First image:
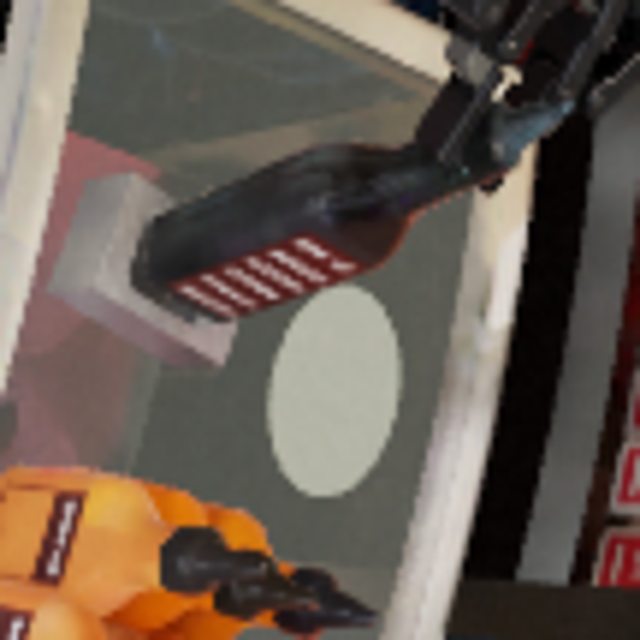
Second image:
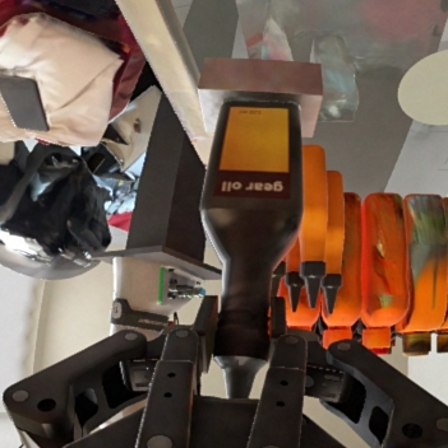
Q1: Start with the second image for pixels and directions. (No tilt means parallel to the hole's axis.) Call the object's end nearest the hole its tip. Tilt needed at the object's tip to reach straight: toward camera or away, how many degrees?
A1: Toward, 12.7°
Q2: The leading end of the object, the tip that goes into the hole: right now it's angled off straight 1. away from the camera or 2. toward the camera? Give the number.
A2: 1
